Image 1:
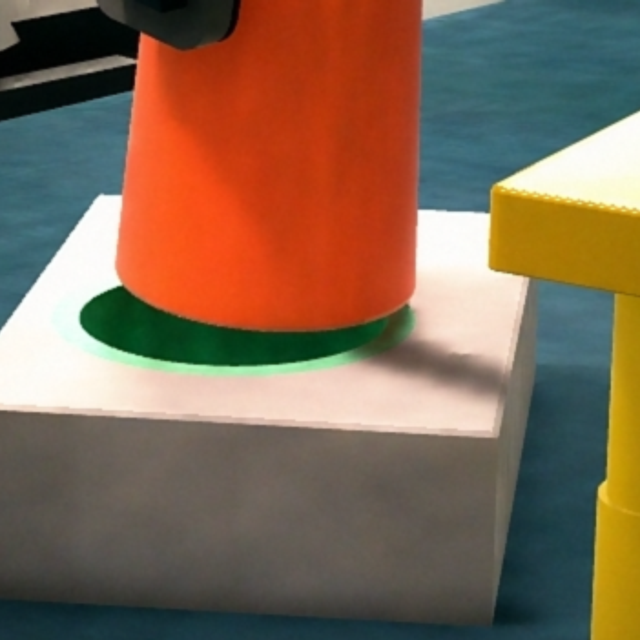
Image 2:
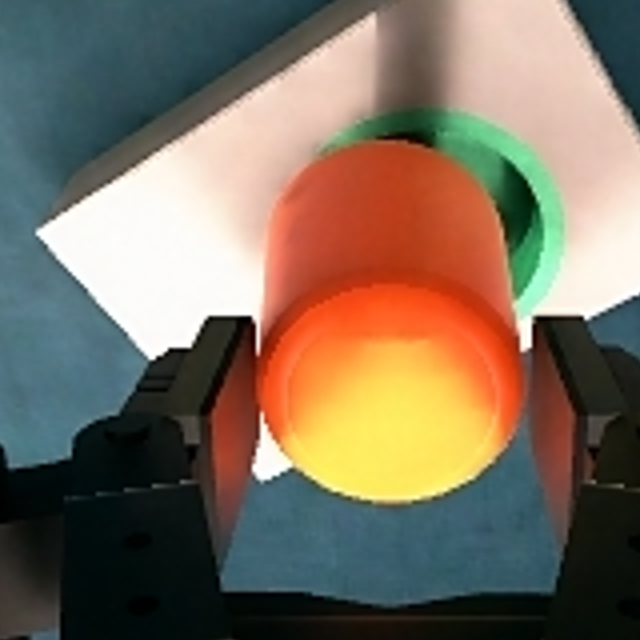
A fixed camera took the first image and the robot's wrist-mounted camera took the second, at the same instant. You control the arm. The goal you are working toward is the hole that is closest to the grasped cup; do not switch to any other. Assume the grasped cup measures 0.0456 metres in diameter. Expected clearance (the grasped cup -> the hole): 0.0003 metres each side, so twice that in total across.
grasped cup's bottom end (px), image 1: x=265, y=275
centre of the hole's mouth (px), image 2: x=423, y=241
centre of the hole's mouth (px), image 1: x=233, y=316
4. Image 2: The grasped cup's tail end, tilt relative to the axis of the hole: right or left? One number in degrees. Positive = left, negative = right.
-1
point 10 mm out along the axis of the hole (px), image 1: x=234, y=252
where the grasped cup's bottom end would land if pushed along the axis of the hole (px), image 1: x=265, y=304
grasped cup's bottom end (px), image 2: x=384, y=253
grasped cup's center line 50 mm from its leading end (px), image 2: x=381, y=390
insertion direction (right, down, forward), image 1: [-0.01, 0.95, 0.31]
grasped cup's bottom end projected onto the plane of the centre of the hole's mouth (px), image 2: x=385, y=242
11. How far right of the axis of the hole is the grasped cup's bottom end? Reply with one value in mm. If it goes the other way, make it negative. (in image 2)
-7.5
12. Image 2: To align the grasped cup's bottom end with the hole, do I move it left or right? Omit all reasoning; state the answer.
right
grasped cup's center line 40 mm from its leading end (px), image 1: x=282, y=21
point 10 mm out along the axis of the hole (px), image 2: x=424, y=266
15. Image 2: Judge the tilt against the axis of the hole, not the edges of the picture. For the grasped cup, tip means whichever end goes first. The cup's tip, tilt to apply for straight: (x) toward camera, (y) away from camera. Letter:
x
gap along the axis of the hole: 4.6 mm
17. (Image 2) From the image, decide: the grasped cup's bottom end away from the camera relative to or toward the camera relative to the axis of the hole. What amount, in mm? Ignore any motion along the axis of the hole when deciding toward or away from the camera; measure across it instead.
away, 0.3 mm
